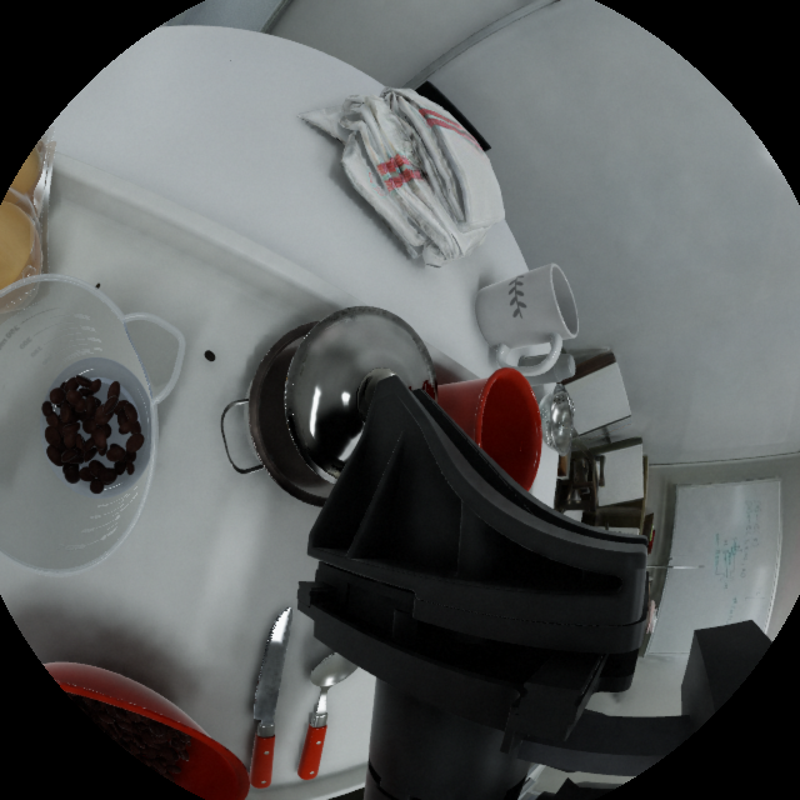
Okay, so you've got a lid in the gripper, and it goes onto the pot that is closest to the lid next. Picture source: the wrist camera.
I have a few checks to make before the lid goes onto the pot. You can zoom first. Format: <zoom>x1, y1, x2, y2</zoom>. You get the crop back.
<zoom>150, 250, 540, 640</zoom>
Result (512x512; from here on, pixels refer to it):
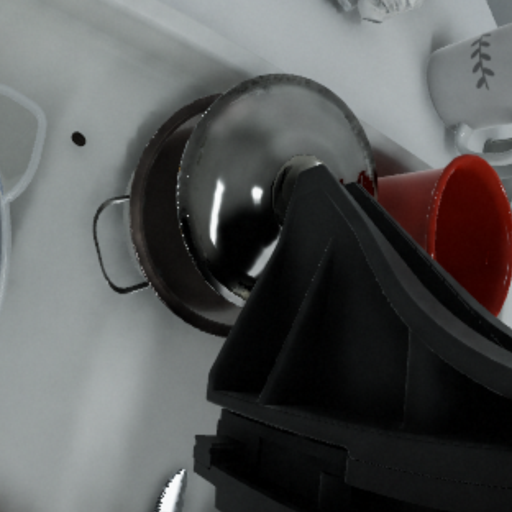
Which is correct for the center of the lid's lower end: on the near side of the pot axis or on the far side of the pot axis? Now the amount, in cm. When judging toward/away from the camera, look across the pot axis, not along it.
0.98 cm to the far side
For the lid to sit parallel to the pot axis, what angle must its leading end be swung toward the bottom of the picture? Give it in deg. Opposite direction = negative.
+7
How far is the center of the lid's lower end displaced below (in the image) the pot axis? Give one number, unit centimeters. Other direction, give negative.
-0.50
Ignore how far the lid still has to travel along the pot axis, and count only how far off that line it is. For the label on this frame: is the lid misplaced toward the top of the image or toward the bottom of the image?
Top
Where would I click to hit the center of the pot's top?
(253, 214)
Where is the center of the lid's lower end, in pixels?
(293, 195)
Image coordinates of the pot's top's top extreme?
(238, 91)
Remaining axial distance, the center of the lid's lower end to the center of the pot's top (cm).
1.49 cm
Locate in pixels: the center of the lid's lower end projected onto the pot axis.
(273, 211)
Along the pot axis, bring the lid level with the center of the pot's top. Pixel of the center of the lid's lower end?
(271, 198)
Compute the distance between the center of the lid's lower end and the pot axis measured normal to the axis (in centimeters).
1.10
